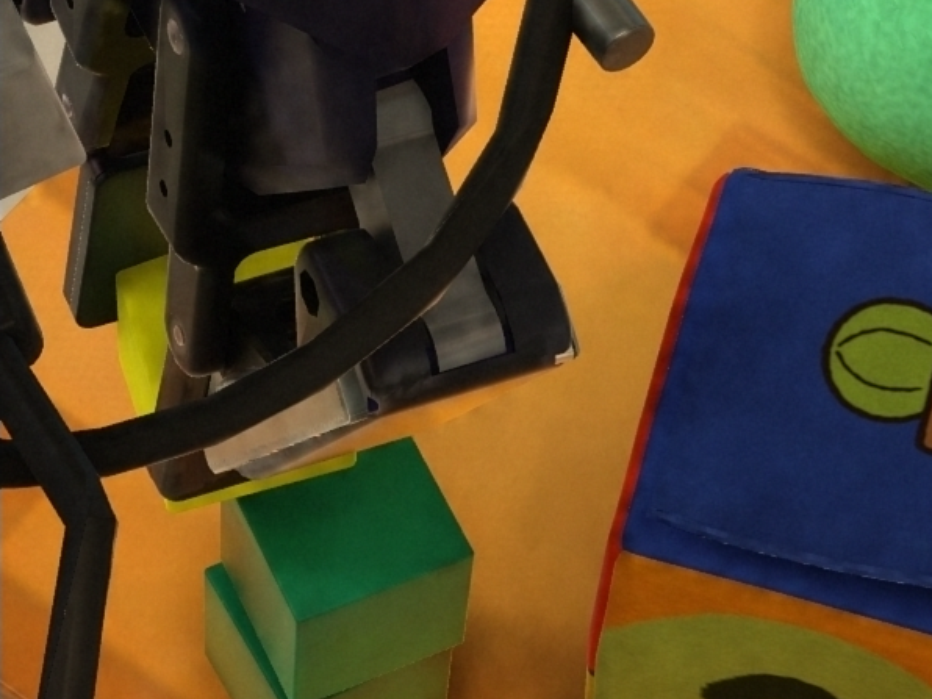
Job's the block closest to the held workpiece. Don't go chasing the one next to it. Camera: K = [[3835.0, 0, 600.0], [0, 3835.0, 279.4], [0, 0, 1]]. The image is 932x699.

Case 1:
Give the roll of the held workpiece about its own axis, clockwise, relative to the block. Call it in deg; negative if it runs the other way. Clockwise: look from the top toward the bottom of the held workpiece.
+7.1
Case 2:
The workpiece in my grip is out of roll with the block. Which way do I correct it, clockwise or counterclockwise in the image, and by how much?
Counterclockwise, by 7.1°.
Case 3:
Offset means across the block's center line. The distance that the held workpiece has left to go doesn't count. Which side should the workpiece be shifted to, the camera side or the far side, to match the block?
The camera side, 11.7 mm.
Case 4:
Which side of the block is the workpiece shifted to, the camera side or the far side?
The far side, 11.7 mm.
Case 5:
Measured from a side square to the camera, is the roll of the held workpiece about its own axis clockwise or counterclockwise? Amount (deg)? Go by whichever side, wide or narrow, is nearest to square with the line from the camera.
counterclockwise, 14.9°
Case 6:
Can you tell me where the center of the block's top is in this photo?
(347, 508)
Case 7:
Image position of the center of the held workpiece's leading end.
(236, 411)
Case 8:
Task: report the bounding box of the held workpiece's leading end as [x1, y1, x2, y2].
[117, 309, 358, 517]
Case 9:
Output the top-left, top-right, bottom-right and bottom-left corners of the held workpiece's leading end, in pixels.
(117, 355), (302, 309), (358, 468), (168, 517)
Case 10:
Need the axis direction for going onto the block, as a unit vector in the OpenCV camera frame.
[-0.08, 0.54, 0.84]
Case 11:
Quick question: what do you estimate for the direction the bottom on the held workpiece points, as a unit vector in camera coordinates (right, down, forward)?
[-0.07, 0.54, 0.84]
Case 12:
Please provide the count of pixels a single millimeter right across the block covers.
6.7
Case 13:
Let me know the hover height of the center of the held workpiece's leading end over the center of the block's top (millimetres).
8.0 mm
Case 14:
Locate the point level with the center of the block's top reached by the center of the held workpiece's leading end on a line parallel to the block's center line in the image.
(236, 438)
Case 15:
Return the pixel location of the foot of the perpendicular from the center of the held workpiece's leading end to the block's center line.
(348, 482)
